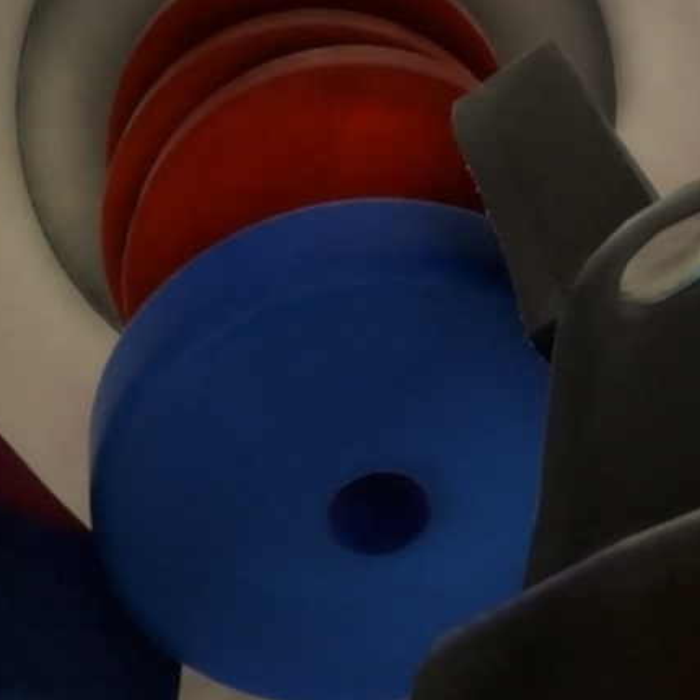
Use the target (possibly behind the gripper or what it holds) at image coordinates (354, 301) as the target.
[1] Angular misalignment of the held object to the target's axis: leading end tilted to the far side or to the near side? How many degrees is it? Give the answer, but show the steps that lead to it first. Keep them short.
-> If it were straight, the held object would be seen about 24° from end-on
It's seen about 37° from end-on
Its tail end leans 37 - 24 = 13° to the far side, so its leading end points to the near side
So: near side, 13 deg
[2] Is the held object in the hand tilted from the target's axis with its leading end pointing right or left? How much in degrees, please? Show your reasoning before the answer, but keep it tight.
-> Leading end at (357, 426)
10 mm back along its center line: (379, 516)
If it were straight, that would be at (360, 489)
The difference has a component of 18.1 px right
At about 15.56 px/mm, that's 18.1 / 15.56 = 1.2 mm
Its tail end leans asin(1.2 / 10) = 7° that way, so its leading end points left
So: left, 7 deg
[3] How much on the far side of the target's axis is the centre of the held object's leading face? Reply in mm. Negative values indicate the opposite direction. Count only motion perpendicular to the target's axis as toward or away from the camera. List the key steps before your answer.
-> Leading end at (357, 426), target at (354, 301)
Gap along the axis ≈ 19.4 mm
Pushed straight on, it lands at (353, 328)
Its miss has a component of 26.5 px to the far side
Scale that way ≈ 11.86 px/mm
Offset = 26.5 / 11.86 = 2.2 mm
So: +2.2
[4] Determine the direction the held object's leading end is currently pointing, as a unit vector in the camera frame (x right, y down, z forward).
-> [-0.12, -0.58, 0.81]
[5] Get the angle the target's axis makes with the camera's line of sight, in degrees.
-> 20 deg
